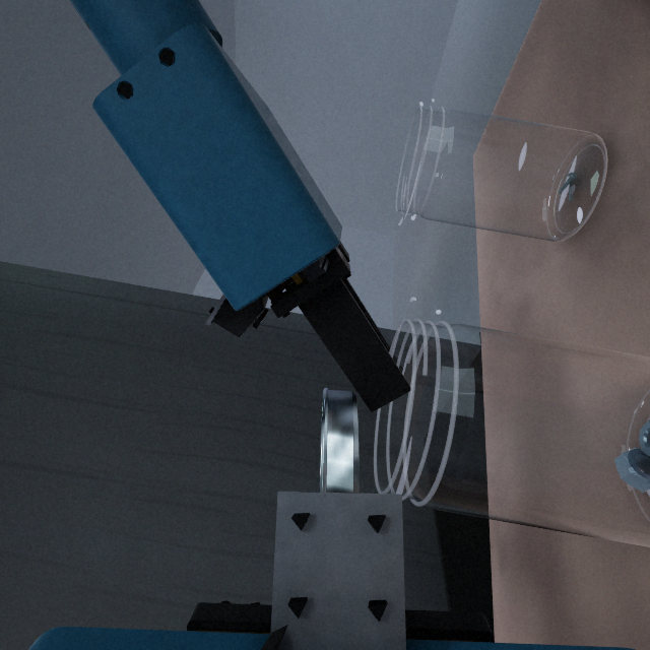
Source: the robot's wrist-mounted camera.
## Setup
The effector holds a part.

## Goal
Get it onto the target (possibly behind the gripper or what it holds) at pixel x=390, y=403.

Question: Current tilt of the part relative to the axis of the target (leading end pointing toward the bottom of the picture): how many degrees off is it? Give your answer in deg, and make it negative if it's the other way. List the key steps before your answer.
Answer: Leading end at (354, 477)
10 mm back along its center line: (333, 477)
If it were straight, that would be at (334, 474)
The difference has a component of 3.3 px toward the bottom of the picture
At about 2.2 px/mm, that's 3.3 / 2.2 = 1.5 mm
Its rear end leans asin(1.5 / 10) = 9° that way, so its leading end points toward the top of the picture
Final answer: -9
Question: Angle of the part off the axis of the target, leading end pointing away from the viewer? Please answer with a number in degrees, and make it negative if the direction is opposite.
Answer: -4
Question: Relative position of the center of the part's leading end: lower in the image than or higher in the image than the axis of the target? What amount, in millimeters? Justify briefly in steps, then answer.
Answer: Leading end at (354, 477), target at (390, 403)
Gap along the axis ≈ 8.9 mm
Pushed straight on, it lands at (373, 481)
Its miss has a component of 79.1 px toward the bottom of the picture
Scale that way ≈ 2.22 px/mm
Offset = 79.1 / 2.22 = 35.6 mm
Final answer: 35.6 mm lower
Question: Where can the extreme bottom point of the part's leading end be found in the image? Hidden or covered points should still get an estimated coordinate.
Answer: (354, 571)
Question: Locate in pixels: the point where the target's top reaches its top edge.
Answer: (402, 320)
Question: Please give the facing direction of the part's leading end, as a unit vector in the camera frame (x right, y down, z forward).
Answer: [1.00, 0.01, -0.03]
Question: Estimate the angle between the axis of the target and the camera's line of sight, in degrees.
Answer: 80
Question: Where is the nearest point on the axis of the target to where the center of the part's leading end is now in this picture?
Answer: (371, 400)
